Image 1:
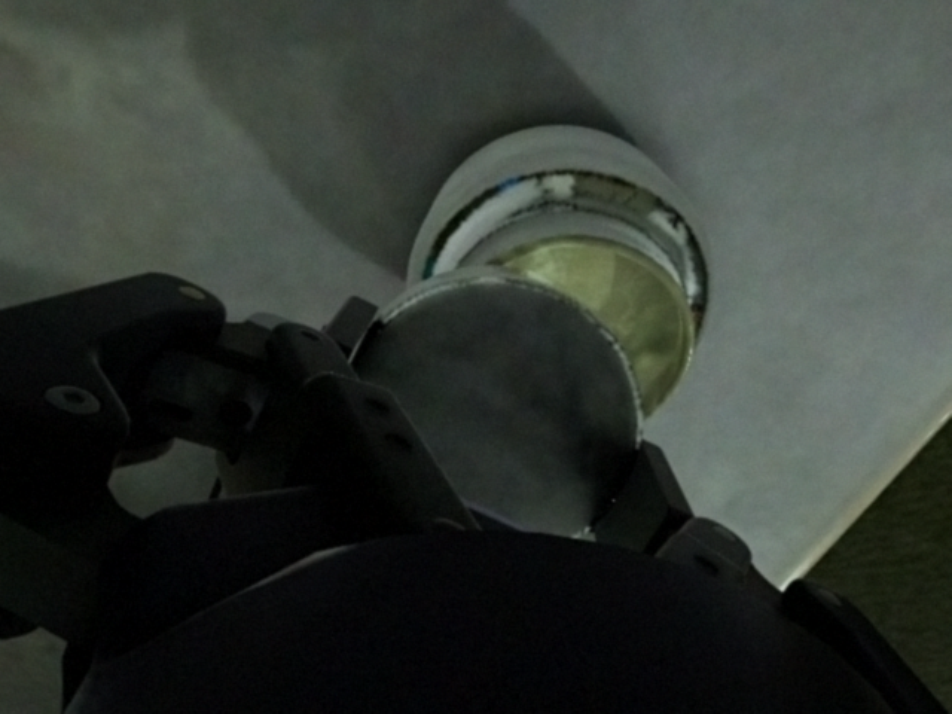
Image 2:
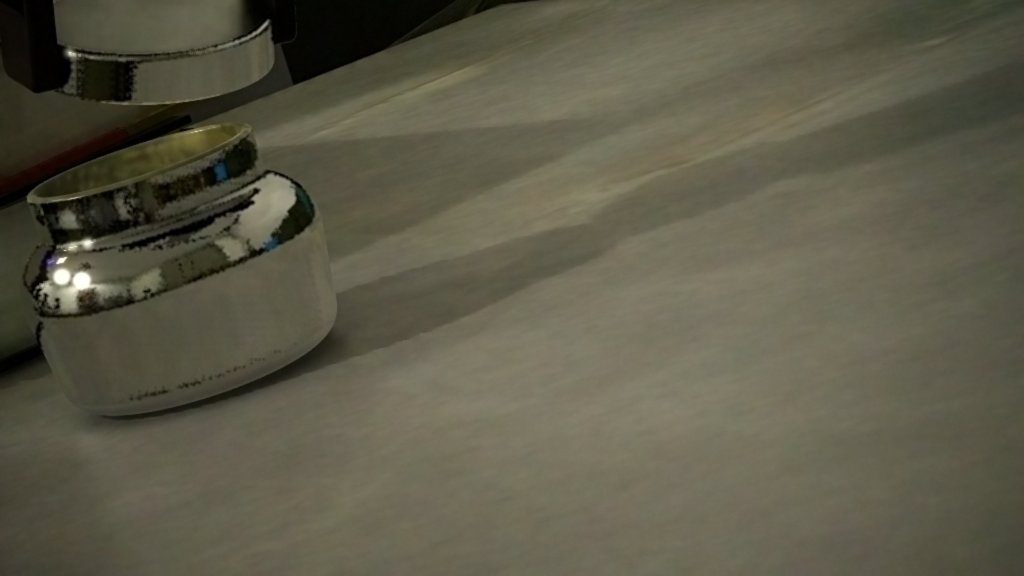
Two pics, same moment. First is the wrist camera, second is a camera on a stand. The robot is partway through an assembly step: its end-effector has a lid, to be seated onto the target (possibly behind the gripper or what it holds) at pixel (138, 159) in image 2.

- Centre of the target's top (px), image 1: (566, 352)
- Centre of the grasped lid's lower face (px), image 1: (489, 407)
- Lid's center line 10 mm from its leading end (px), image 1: (489, 423)
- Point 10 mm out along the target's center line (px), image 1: (569, 376)
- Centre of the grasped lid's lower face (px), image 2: (154, 64)
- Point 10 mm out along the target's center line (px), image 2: (126, 123)
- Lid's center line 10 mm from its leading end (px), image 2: (152, 28)
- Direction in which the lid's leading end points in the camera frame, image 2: [0.00, 0.92, 0.40]
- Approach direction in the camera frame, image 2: [0.28, 0.93, 0.22]
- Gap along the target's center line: 20.9 mm
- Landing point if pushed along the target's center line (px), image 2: (179, 139)
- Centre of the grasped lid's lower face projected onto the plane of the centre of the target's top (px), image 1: (489, 354)

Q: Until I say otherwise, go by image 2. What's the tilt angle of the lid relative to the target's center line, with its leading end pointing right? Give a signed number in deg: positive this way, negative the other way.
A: -14

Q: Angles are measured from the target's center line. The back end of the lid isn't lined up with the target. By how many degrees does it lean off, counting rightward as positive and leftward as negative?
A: +14°

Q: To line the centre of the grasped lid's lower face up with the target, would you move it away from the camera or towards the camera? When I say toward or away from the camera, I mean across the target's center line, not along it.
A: Towards

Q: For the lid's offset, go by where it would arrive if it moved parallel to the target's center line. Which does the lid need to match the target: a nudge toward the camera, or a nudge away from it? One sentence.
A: It needs a nudge toward the camera.

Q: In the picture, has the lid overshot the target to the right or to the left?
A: It has overshot to the right.

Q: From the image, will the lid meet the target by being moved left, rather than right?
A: Yes

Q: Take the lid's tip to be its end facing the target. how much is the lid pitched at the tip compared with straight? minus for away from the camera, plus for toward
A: -14°
